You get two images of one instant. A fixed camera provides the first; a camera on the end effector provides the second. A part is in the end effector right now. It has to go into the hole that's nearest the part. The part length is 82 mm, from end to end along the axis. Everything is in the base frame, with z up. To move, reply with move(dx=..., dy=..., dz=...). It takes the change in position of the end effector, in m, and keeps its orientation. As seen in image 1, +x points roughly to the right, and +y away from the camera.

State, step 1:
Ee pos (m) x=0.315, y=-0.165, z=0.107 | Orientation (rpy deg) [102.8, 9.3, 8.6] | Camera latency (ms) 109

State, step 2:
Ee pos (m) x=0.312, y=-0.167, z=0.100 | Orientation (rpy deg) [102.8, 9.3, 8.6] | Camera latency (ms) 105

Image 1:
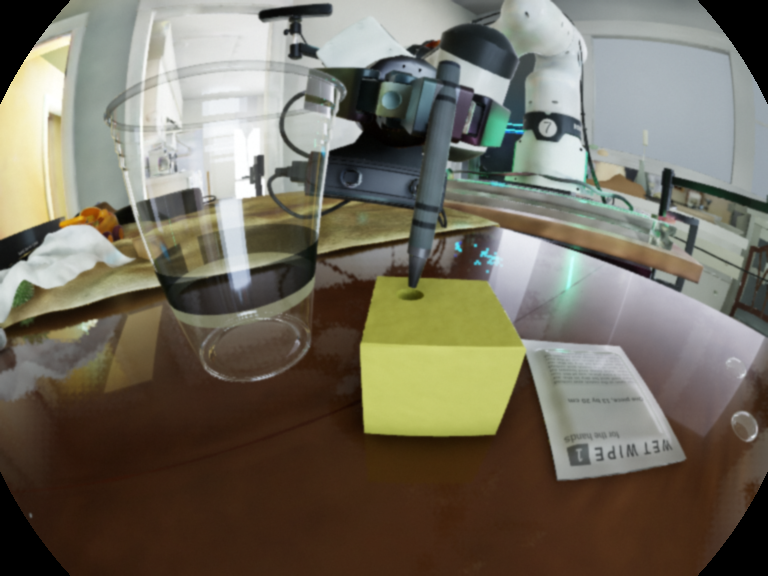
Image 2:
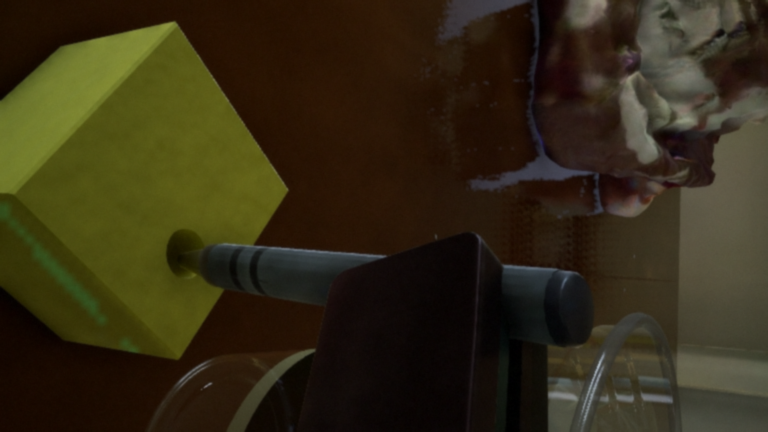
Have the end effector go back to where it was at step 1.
move(dx=0.003, dy=0.002, dz=0.007)
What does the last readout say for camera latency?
105 ms
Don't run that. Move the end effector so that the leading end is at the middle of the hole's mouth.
move(dx=-0.001, dy=-0.002, dz=-0.001)
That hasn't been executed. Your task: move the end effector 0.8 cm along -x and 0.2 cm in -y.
move(dx=-0.008, dy=-0.002, dz=0.000)
